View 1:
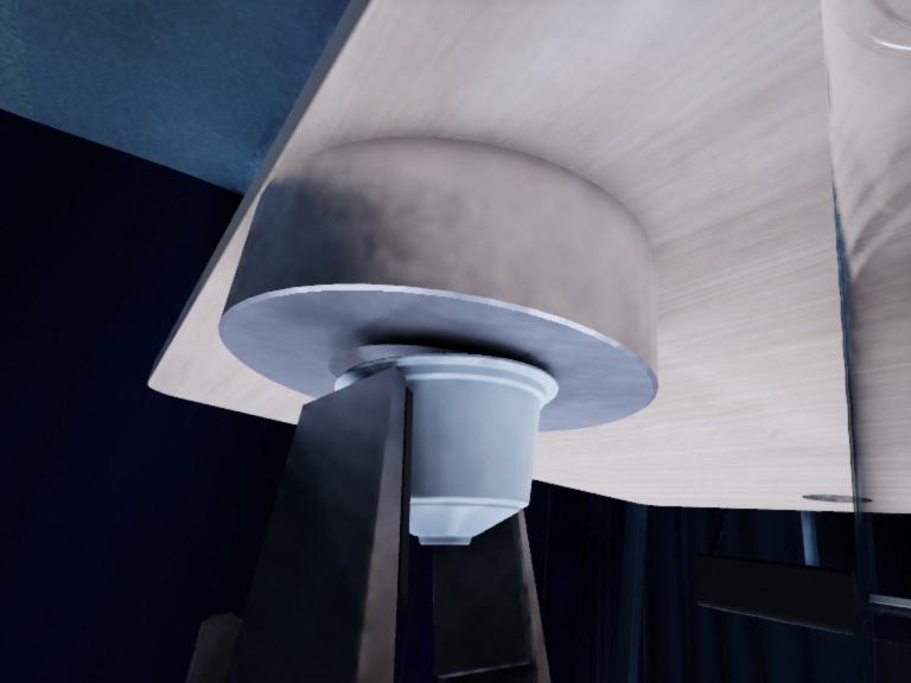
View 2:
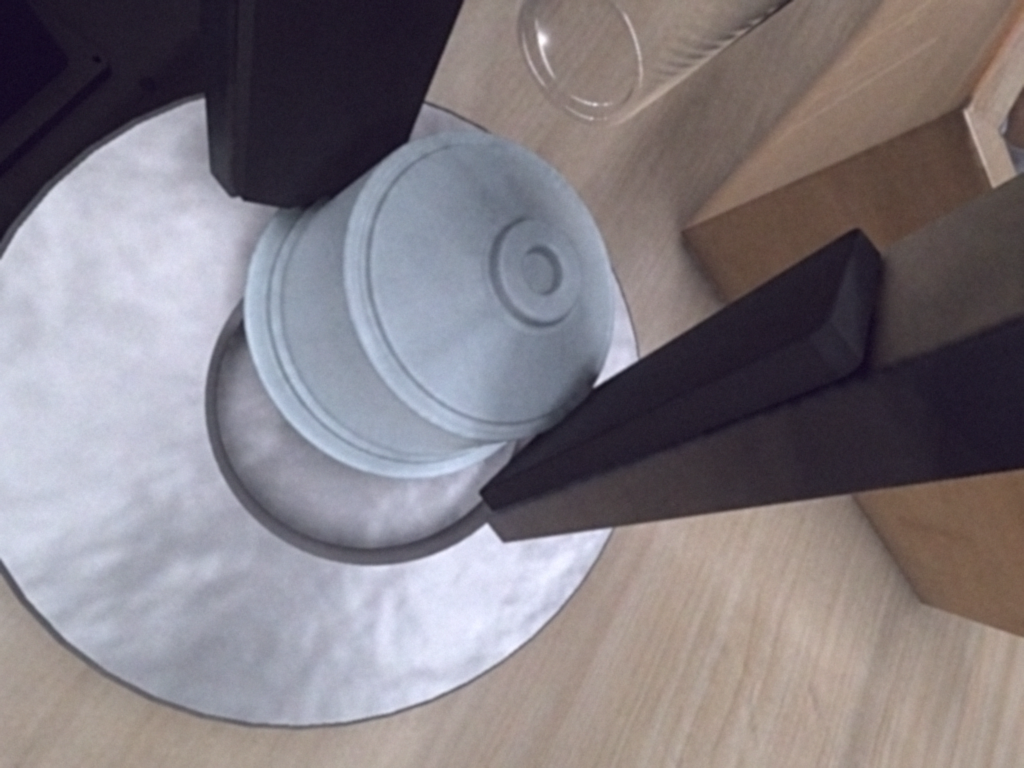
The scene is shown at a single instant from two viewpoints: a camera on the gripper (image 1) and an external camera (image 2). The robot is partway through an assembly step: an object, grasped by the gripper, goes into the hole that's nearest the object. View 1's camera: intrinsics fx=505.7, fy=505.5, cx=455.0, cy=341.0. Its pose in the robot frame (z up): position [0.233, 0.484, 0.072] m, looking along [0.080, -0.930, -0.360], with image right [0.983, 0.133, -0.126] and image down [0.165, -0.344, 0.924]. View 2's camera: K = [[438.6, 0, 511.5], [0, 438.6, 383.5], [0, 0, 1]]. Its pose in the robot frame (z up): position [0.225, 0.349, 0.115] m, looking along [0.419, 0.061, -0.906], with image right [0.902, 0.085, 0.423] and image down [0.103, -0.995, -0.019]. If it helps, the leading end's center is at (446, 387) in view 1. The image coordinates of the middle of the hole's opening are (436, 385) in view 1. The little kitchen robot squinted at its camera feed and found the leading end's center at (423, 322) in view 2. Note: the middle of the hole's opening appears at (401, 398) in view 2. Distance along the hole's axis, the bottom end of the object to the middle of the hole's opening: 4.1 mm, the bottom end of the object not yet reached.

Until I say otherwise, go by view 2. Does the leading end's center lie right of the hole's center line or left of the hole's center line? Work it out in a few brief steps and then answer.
Leading end at (423, 322), hole at (401, 398)
Gap along the axis ≈ 4.1 mm
Pushed straight in, it lands at (418, 325)
Its miss has a component of 16.4 px right
Scale that way ≈ 5.46 px/mm
Offset = 16.4 / 5.46 = 3.0 mm
Answer: Right
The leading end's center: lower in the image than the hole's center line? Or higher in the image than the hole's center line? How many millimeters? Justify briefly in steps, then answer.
Leading end at (423, 322), hole at (401, 398)
Gap along the axis ≈ 4.1 mm
Pushed straight in, it lands at (418, 325)
Its miss has a component of 73.6 px up in the image
Scale that way ≈ 5.42 px/mm
Offset = 73.6 / 5.42 = 13.6 mm
Answer: Higher, 13.6 mm
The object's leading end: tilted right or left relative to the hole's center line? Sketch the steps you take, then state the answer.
Leading end at (423, 322)
30 mm back along its center line: (513, 283)
If it were straight, that would be at (485, 284)
The difference has a component of 28.6 px right
At about 7.87 px/mm, that's 28.6 / 7.87 = 3.6 mm
Its back end leans asin(3.6 / 30) = 7° that way, so its leading end points left
Answer: Left
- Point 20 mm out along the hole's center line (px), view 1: (426, 457)
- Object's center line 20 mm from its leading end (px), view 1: (445, 469)
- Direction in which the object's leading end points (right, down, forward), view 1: [0.00, -0.93, 0.37]
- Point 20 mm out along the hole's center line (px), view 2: (428, 400)
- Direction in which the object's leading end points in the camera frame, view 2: [-0.53, 0.04, 0.85]
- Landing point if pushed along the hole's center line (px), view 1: (448, 371)
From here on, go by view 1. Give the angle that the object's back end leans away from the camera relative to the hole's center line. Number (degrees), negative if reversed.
-1
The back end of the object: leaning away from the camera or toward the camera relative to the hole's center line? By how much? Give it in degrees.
Toward, 1 degree
